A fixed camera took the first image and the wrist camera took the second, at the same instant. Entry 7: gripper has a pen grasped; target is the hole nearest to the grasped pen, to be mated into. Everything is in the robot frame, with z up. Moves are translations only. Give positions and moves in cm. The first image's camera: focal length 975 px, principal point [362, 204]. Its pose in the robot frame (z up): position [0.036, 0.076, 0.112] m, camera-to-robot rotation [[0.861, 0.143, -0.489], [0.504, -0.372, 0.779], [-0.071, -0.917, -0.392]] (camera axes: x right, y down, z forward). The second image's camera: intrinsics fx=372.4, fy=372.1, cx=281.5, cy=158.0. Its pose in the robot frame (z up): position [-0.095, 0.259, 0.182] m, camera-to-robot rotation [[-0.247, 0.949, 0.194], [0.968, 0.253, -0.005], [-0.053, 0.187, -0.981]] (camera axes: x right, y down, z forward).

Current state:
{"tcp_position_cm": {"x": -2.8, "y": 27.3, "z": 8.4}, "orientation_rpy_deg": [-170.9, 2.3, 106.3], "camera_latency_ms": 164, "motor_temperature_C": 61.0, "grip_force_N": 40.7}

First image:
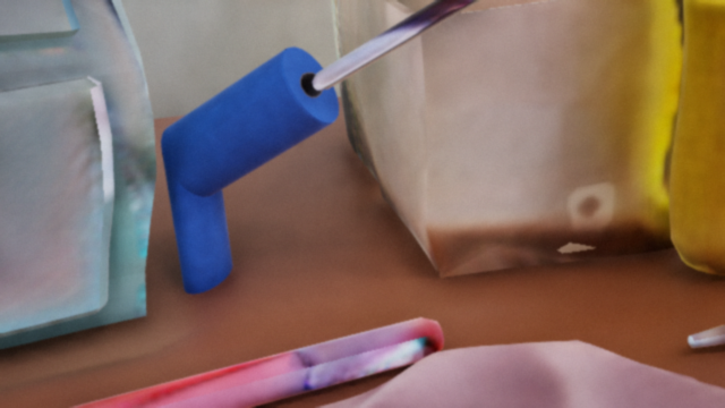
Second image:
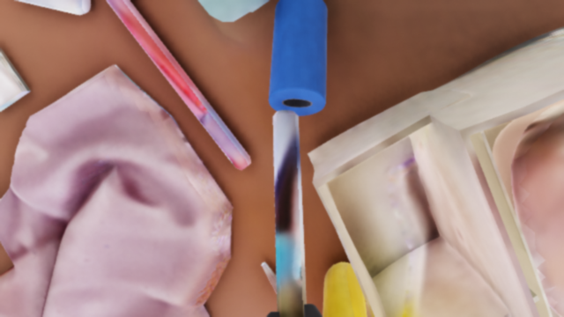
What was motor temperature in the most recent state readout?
61.0 C
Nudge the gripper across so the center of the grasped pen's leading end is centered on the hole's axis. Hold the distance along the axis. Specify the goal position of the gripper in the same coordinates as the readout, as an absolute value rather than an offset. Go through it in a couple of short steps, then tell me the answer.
Now at {"x": -2.8, "y": 27.3, "z": 8.4}
Move by {"x": -0.1, "y": 0.4, "z": 0.0}
x: -2.8 - 0.1 = -2.9
y: 27.3 + 0.4 = 27.7
z: 8.4 + 0.0 = 8.4
=> {"x": -2.9, "y": 27.7, "z": 8.4}
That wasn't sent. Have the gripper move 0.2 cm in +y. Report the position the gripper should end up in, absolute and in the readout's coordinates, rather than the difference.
{"x": -2.8, "y": 27.5, "z": 8.4}
